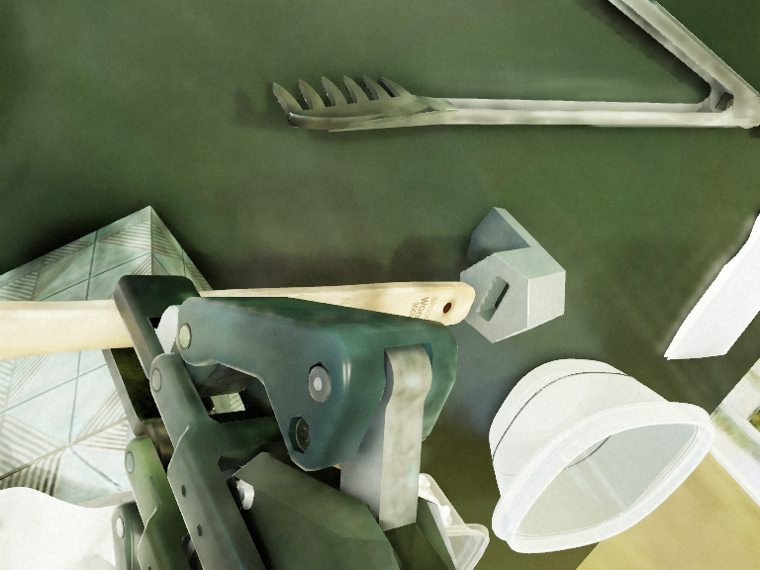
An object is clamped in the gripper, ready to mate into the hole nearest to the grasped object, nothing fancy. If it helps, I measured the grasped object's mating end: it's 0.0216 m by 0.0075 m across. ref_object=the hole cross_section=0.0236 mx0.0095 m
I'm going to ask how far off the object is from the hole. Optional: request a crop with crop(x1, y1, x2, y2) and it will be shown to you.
crop(370, 220, 560, 410)
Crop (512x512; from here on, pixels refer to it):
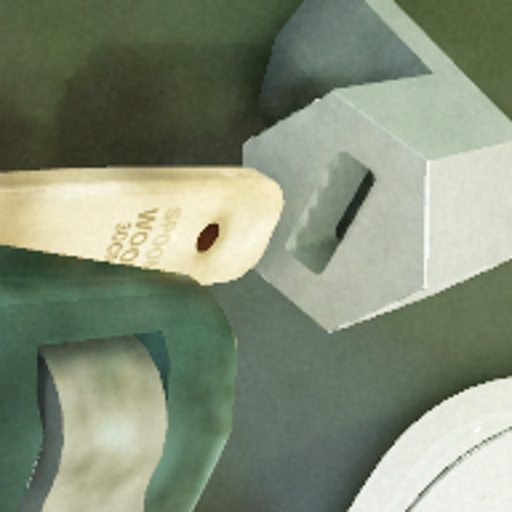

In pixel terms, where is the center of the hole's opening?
x=329, y=213

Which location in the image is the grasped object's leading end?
x=262, y=222

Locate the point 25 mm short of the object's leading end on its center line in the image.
x=180, y=228

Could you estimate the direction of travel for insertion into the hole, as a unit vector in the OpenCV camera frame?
[0.68, -0.12, 0.72]

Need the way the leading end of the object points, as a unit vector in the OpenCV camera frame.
[0.69, -0.02, 0.72]

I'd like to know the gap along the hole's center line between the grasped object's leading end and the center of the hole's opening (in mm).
2

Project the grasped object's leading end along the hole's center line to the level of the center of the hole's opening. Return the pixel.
x=269, y=220

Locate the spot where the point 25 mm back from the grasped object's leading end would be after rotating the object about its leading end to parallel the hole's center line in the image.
x=182, y=243

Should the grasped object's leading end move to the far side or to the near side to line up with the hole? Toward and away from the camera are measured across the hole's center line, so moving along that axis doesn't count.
near side

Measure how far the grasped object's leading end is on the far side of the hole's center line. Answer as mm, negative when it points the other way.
13

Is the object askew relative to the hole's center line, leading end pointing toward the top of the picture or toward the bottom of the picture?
down

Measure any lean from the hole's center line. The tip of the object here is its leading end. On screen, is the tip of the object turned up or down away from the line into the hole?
down

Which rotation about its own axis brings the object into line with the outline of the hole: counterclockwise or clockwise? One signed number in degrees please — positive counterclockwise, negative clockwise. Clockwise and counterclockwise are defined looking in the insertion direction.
-8

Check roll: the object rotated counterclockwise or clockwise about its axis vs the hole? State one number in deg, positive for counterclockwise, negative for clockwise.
8
